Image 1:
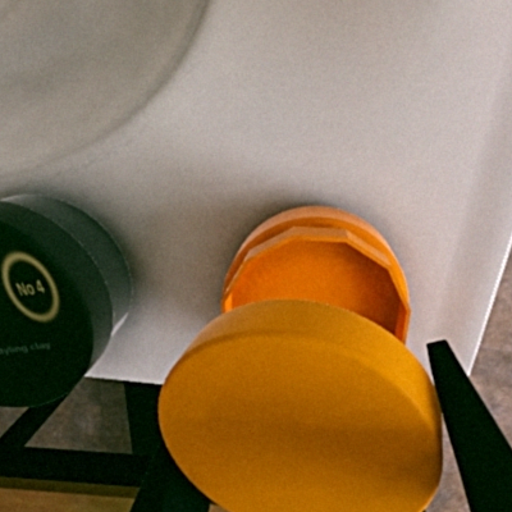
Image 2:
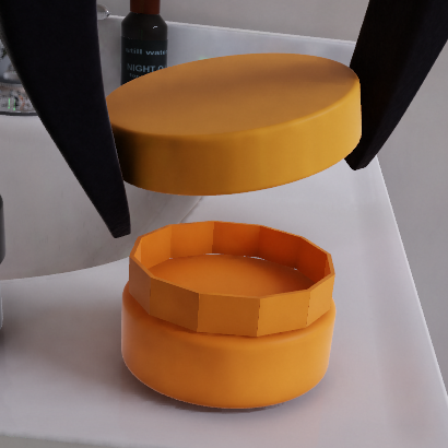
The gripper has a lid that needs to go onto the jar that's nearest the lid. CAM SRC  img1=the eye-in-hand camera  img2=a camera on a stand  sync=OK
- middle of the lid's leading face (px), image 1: (305, 412)
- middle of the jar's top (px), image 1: (314, 328)
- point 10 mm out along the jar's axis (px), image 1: (314, 342)
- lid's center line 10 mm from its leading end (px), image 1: (296, 437)
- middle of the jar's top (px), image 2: (233, 254)
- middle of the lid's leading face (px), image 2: (235, 143)
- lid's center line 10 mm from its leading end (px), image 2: (231, 110)
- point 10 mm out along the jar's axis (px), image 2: (236, 225)
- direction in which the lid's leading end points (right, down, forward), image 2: [0.10, 0.83, 0.54]
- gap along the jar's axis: 38 mm
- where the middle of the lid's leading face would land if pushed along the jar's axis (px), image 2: (226, 263)
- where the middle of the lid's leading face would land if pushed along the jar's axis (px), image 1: (307, 348)
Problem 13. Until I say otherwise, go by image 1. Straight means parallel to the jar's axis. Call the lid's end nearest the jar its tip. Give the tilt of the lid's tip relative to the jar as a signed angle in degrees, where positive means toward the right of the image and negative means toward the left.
+11.6°
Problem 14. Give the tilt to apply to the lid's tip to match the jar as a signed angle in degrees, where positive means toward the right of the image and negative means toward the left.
-11.6°
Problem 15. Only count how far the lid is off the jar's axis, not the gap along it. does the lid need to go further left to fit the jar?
no
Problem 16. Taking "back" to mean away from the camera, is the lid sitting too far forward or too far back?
too far back
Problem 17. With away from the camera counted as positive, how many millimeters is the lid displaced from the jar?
8 mm
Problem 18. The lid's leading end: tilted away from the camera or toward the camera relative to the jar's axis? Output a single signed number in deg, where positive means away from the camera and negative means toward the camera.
-7.1
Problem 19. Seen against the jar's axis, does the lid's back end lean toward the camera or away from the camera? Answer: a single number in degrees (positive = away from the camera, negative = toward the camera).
7.1
